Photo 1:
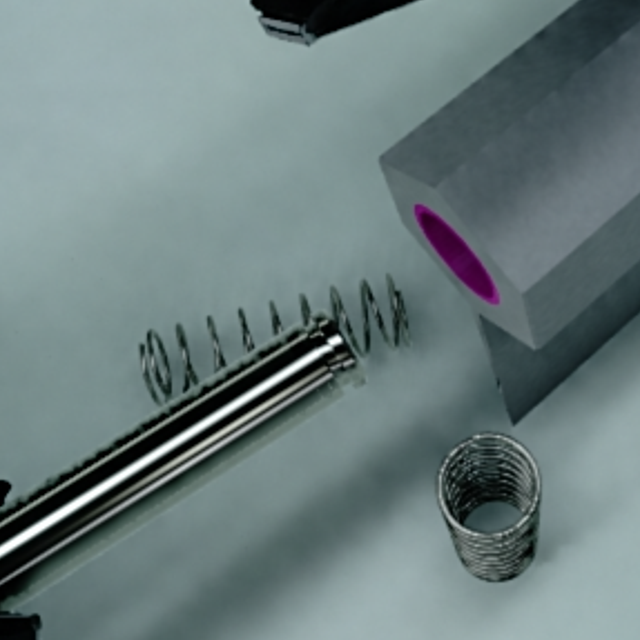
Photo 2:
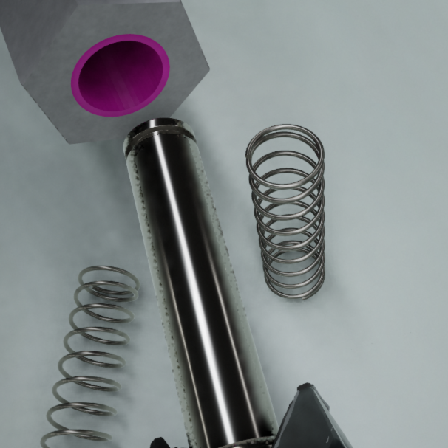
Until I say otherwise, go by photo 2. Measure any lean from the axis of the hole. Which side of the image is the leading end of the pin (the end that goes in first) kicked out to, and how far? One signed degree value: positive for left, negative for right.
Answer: -9°
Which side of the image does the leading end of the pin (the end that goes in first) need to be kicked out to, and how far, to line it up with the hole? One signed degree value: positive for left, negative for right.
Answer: 9°
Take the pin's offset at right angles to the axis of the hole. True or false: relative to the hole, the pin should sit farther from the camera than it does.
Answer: True
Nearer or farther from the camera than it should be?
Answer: nearer
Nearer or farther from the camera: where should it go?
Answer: farther
